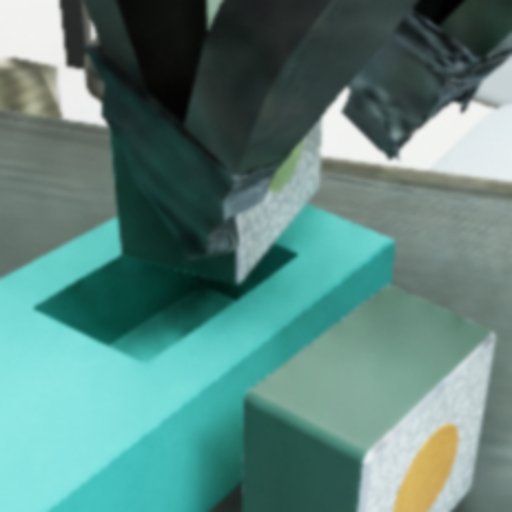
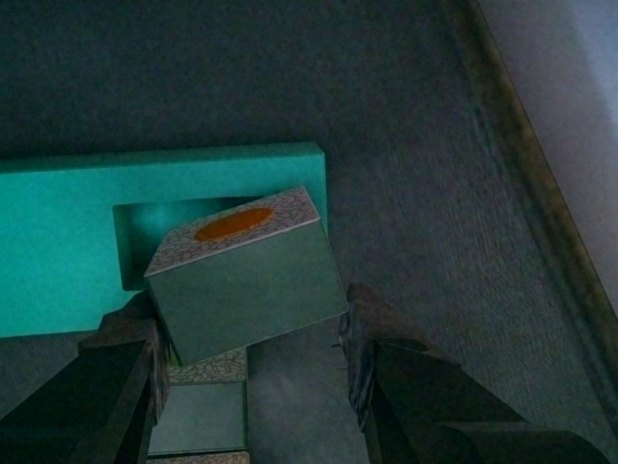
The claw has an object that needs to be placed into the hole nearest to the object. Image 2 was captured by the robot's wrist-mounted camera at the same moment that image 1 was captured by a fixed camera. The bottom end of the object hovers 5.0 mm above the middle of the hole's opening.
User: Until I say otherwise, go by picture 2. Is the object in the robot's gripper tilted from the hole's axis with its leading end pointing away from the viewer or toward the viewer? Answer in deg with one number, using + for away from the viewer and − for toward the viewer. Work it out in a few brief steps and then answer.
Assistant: If it were straight, the object would be seen about 16° from end-on
It's seen about 16° from end-on
Its rear end leans 16 - 16 = 0°
=> 0
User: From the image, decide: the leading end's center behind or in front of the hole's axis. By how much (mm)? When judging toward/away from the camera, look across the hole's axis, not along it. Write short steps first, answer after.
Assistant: Picture 2: leading end at (247,244), hole at (193,243)
Picture 1: leading end at (227,221), hole at (174,279)
Let g be the gap along the axis, d the offset away from picture 2's camera, and s the offset to the right in picture 2
s ≈ 13.8 mm
In picture 2 it looks -3.6 mm out along the axis: 0.28 g + 0.95 d - 0.14 s = -3.6
In picture 1 it looks 10.1 mm out along the axis: 0.82 g - 0.47 d + 0.33 s = 10.1
Solving: g = 4.9 mm, d = -3.2 mm
=> In front, 3.2 mm
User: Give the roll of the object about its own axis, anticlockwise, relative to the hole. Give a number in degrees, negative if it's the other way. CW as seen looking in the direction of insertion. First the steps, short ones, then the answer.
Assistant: Across its leading end, its midline runs from (179,266) to (315,221)
Matched to the hole, that would run from (175,249) to (318,238)
So it's rolled about 15° anticlockwise
=> 15
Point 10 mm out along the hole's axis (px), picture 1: (172,230)
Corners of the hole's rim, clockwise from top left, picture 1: (29,307), (198,210), (301,255), (146,364)
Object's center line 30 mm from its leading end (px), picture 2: (250,282)
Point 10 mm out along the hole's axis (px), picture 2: (190,254)
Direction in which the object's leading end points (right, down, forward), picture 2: [-0.11, -0.25, 0.96]
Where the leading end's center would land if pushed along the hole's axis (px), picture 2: (247,239)
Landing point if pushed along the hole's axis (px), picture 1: (228,244)
